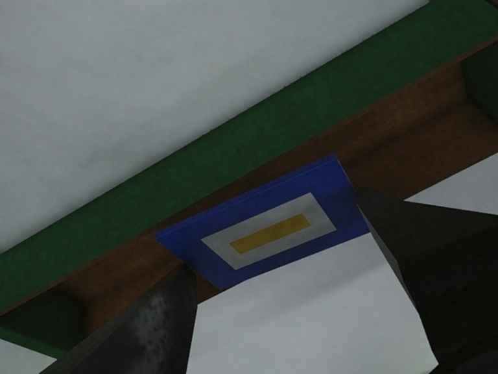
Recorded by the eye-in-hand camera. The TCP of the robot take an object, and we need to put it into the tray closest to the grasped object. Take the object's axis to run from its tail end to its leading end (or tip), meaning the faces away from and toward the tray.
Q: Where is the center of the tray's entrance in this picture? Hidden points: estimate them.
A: (250,232)
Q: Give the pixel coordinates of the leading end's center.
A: (268,228)
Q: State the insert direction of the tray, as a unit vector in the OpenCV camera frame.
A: [-0.24, -0.70, 0.67]
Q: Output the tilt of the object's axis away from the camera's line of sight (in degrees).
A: 54
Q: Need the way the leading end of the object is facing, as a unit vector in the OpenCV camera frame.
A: [-0.11, -0.74, 0.67]
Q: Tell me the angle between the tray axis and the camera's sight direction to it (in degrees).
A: 53
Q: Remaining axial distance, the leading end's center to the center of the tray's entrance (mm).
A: 7.8 mm
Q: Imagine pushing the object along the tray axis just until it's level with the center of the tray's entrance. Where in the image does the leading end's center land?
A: (263,212)
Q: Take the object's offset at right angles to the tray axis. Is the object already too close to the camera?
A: Yes
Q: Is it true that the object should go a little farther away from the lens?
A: Yes
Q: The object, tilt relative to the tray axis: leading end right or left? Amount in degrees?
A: 7 degrees right
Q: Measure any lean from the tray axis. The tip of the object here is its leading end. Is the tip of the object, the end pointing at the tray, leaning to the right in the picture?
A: Yes
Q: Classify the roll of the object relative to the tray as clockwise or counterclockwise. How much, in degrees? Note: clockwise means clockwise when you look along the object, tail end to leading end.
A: 1 degree counterclockwise
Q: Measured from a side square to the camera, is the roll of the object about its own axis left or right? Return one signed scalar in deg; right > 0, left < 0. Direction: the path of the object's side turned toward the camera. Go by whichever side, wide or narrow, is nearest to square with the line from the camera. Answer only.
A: -20
